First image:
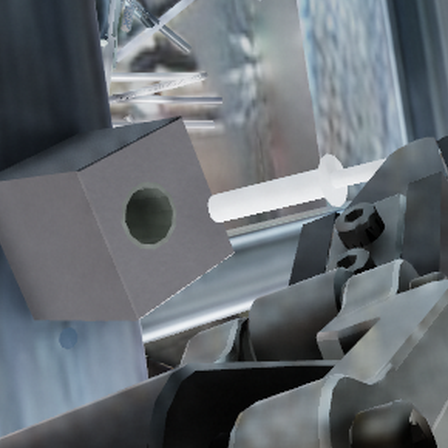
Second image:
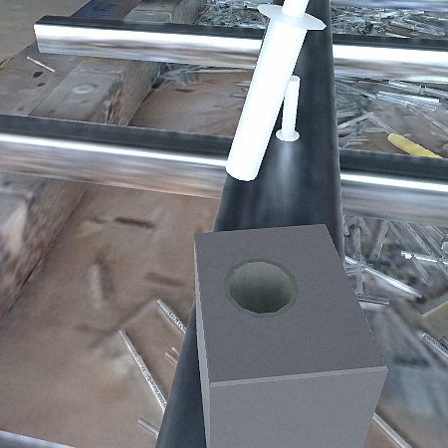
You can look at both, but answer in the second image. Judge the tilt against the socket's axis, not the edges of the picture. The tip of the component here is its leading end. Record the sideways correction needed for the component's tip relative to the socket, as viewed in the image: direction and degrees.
Right, 13°
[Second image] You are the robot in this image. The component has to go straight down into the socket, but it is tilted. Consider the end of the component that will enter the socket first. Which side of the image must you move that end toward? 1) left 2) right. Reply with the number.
2
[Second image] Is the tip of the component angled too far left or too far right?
Too far left
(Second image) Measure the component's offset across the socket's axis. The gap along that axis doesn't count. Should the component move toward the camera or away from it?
toward
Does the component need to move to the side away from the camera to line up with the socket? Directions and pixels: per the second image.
No
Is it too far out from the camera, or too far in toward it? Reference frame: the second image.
Too far out from the camera, 0.9 mm.
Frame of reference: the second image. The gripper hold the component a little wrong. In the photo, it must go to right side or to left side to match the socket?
Right side
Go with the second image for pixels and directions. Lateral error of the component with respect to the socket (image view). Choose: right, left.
Left
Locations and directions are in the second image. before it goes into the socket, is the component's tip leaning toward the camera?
yes
